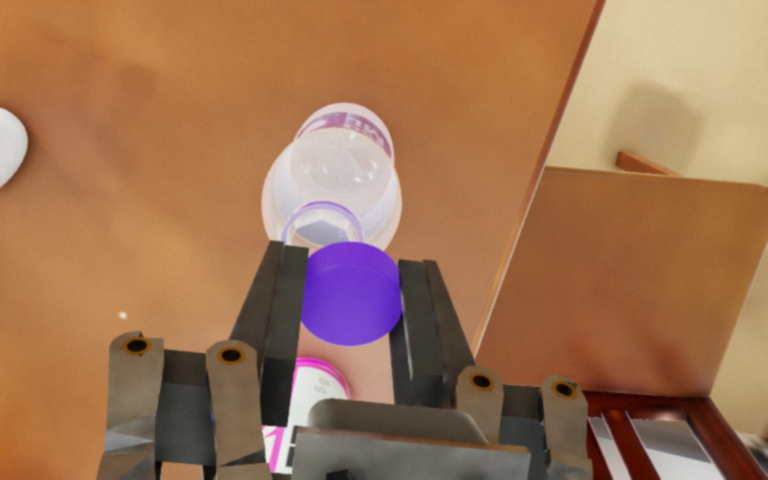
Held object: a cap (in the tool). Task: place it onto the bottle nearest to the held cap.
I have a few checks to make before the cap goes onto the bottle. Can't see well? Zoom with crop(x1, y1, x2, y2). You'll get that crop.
crop(280, 150, 520, 390)
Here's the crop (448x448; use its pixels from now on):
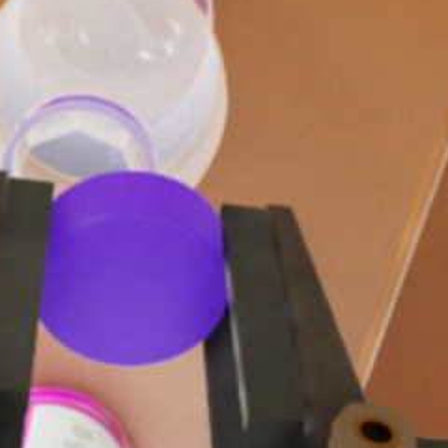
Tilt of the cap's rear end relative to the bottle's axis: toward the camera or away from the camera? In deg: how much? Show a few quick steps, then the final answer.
If it were straight, the cap would be seen about 22° from end-on
It's seen about 37° from end-on
Its rear end leans 37 - 22 = 15° away from the camera, so its leading end points toward the camera
Answer: 15 deg away
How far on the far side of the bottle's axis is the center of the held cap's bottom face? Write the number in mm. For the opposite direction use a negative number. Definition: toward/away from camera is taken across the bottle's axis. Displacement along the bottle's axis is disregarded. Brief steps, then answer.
Leading end at (130, 251), bottle at (75, 190)
Gap along the axis ≈ 34.2 mm
Pushed straight on, it lands at (136, 186)
Its miss has a component of 14.3 px toward the camera
Scale that way ≈ 4.85 px/mm
Offset = 14.3 / 4.85 = 2.9 mm
Answer: -2.9
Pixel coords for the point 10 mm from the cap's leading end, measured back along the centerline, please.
(129, 288)
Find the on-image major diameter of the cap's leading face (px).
195
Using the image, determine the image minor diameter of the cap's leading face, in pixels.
156
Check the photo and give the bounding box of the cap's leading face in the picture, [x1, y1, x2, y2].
[32, 169, 227, 325]
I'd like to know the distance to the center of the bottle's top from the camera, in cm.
23.5 cm
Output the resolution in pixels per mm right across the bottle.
5.1
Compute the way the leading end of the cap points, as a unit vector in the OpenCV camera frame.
[-0.03, -0.54, 0.84]
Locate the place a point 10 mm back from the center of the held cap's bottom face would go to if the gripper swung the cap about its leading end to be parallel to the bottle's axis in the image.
(128, 274)
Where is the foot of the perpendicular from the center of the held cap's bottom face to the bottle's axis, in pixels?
(60, 256)
